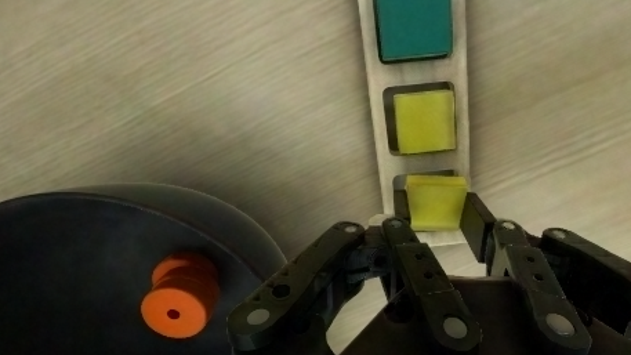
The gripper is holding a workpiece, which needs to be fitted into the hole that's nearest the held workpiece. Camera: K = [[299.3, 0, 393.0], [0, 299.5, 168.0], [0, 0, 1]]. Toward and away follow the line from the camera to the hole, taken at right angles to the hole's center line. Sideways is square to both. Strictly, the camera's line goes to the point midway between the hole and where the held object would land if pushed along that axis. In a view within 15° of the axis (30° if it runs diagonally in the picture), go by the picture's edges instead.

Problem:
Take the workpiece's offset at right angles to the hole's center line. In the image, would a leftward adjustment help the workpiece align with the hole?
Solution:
Yes
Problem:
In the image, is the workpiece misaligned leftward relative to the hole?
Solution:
No
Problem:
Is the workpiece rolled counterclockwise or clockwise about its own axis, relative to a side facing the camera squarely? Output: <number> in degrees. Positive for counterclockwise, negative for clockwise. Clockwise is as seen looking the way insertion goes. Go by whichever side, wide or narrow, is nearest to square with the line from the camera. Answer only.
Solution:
-17
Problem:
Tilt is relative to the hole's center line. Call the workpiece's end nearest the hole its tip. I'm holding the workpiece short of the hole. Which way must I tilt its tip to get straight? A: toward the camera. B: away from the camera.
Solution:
B
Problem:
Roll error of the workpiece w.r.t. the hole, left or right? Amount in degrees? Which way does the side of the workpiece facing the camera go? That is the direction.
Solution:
9 degrees right
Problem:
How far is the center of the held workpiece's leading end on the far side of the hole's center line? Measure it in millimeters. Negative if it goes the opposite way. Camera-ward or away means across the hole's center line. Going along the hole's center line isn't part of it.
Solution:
-5
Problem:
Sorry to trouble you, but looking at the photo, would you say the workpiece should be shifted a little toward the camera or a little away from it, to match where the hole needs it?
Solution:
away
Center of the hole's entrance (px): (427, 202)
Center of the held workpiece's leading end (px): (431, 198)
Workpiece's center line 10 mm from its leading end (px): (433, 209)
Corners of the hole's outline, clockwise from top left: (391, 175), (458, 168), (460, 227), (397, 234)
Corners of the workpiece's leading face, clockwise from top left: (406, 173), (464, 176), (454, 219), (401, 218)
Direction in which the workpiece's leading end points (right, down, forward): [-0.02, -0.53, 0.85]
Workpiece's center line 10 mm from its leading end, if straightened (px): (434, 205)
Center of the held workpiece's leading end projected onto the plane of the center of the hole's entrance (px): (429, 193)
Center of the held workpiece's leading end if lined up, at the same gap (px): (428, 207)
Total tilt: 15 degrees
